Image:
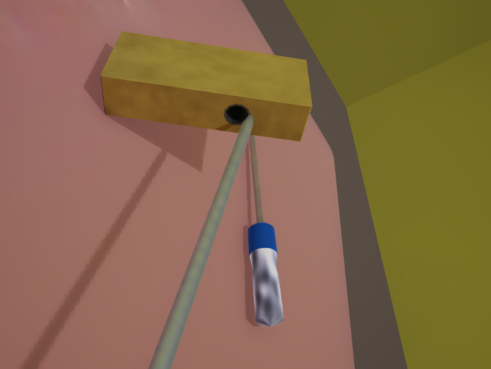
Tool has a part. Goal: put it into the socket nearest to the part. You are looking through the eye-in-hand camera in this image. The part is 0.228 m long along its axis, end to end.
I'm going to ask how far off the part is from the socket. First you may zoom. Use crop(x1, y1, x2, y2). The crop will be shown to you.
crop(200, 70, 300, 170)
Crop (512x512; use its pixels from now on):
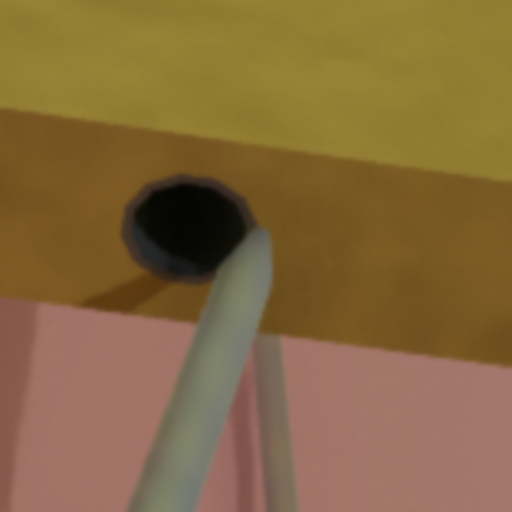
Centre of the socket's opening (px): [188, 230]
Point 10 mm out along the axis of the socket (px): [182, 311]
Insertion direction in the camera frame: [0.03, -0.73, 0.69]
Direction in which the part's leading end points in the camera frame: [0.17, -0.57, 0.81]
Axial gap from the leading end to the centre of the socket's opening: 2.4 mm
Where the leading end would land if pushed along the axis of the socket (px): [260, 218]
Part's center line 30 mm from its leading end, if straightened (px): [250, 505]
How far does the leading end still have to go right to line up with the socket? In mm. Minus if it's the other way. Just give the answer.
-5.6
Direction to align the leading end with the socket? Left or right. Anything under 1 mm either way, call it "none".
Left
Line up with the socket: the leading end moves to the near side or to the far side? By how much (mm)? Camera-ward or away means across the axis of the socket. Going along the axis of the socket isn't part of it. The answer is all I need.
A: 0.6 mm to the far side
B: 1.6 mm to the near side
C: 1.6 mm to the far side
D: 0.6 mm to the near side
C
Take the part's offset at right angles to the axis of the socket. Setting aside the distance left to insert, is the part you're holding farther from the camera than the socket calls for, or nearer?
Nearer
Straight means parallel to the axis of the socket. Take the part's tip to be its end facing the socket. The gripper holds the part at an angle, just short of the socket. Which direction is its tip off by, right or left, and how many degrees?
Right, 8.5 degrees
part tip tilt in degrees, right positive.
8.5
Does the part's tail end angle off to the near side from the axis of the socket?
Yes
